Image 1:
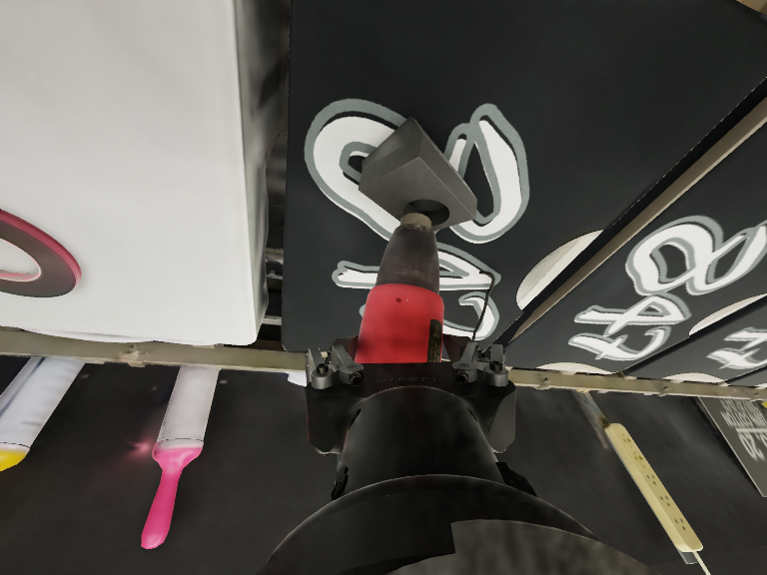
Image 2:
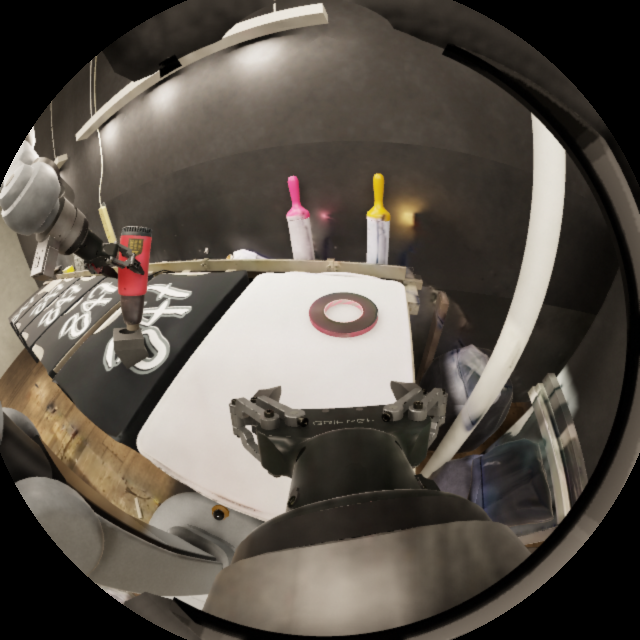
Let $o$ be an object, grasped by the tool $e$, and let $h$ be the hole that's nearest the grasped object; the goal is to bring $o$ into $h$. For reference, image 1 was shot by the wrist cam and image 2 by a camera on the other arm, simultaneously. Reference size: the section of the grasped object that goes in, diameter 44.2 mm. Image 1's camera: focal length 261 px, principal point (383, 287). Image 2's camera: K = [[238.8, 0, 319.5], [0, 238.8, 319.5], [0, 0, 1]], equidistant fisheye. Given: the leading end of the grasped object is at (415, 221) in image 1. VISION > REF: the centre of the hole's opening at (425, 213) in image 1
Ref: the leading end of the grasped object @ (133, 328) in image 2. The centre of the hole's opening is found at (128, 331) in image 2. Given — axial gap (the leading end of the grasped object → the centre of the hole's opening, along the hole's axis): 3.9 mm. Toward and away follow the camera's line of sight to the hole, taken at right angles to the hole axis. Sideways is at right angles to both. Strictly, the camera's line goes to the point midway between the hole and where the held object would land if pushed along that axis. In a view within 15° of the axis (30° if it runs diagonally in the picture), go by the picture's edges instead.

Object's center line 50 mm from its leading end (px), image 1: (410, 265)
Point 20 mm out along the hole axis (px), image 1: (423, 231)
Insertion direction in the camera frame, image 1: [0.15, -0.94, 0.29]
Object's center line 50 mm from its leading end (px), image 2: (132, 307)
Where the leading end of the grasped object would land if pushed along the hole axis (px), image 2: (133, 330)
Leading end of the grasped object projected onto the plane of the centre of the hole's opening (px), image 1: (416, 218)
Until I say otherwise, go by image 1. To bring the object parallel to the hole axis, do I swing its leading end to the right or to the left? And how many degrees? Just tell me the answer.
0°
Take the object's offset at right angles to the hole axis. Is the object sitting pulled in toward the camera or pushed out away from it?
Pushed out away from the camera, 9.9 mm.
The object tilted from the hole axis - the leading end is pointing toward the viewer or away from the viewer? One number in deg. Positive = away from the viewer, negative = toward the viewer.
+1
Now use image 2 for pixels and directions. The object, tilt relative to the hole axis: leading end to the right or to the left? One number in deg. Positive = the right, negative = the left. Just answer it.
+1
